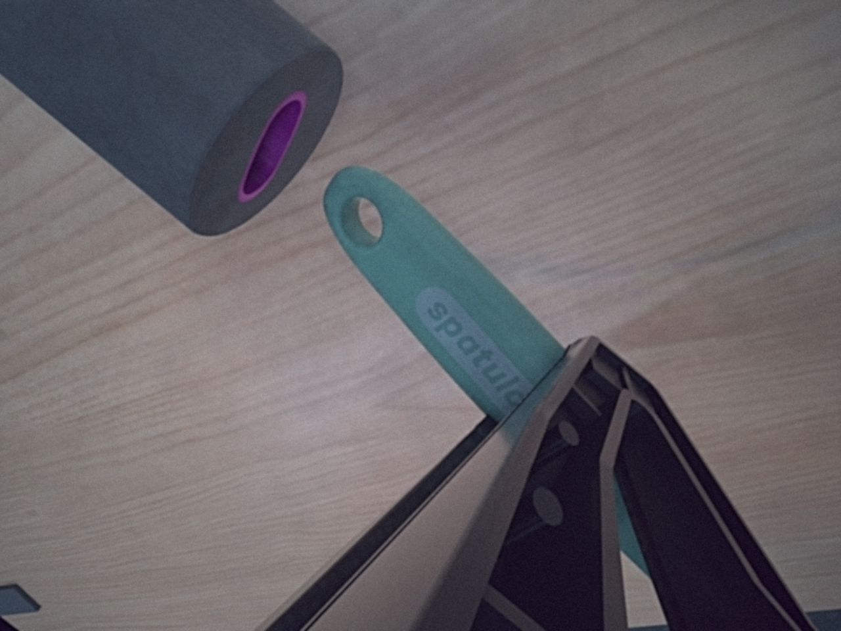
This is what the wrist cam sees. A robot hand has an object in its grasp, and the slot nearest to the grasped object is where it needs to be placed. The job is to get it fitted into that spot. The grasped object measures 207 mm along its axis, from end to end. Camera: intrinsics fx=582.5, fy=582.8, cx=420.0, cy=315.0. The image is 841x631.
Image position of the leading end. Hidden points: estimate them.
(333, 179)
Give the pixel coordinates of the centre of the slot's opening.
(271, 149)
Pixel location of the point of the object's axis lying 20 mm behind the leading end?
(422, 273)
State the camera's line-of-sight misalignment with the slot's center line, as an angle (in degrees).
69.3
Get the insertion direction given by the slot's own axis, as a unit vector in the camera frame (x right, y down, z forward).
[-0.77, -0.63, 0.00]
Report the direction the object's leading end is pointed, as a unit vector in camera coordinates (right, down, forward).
[-0.68, -0.73, 0.06]
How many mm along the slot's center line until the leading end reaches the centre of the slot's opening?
10.5 mm
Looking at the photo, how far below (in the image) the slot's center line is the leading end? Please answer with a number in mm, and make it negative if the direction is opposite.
-2.6
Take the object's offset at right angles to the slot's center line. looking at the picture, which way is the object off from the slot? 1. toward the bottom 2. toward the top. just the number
2
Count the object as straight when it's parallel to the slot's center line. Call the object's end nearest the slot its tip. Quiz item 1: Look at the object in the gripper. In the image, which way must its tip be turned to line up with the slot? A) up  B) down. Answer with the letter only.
B
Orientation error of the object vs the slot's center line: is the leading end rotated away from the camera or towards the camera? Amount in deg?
4.1° away
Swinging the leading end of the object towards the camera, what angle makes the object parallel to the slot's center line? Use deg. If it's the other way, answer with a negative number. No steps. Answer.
4.1
